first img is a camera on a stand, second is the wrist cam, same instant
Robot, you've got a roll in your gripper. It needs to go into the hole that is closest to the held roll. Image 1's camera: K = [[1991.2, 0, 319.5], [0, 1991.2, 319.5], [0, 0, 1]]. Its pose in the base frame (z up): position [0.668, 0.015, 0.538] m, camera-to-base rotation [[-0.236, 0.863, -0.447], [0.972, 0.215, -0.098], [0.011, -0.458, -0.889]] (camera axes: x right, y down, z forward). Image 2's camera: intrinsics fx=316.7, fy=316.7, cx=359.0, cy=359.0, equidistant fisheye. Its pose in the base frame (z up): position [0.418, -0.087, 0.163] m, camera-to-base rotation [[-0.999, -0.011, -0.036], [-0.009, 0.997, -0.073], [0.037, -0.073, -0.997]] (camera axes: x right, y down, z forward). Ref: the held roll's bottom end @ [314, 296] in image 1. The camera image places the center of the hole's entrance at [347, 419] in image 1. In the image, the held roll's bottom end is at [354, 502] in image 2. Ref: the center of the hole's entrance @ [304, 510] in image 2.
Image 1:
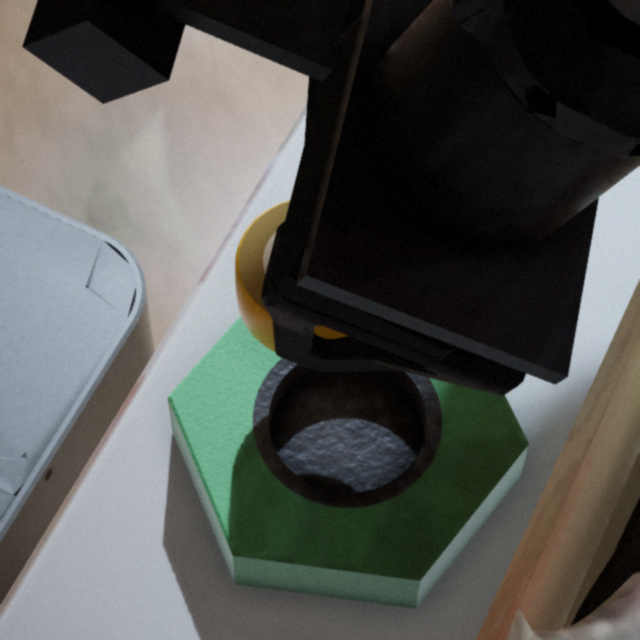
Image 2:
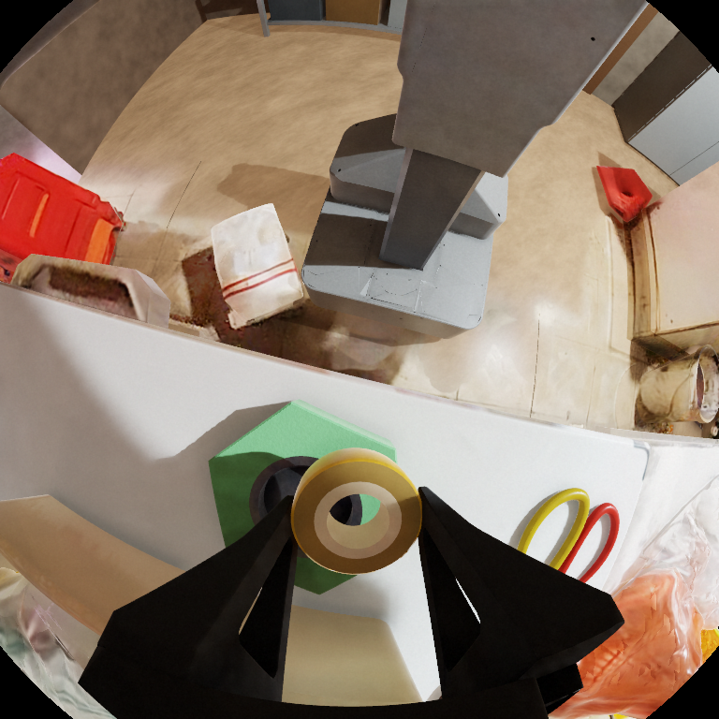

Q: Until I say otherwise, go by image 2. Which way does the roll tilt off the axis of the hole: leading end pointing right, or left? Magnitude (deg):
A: Left, 3.0 degrees
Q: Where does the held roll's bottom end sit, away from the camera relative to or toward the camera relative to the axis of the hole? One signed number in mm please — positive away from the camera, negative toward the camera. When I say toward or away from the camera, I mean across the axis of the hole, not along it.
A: -18.8
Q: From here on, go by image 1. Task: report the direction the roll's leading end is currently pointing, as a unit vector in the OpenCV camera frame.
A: [-0.01, 0.51, 0.86]
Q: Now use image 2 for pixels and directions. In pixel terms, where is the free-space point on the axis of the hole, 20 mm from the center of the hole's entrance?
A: [298, 528]
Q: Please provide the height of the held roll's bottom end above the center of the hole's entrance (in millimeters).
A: 26.7 mm
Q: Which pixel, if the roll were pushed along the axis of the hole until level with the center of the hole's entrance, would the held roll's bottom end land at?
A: [352, 481]
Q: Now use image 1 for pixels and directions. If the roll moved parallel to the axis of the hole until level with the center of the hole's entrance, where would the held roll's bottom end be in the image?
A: [313, 339]
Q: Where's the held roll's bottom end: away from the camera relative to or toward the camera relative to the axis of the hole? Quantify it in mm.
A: Away, 25.0 mm
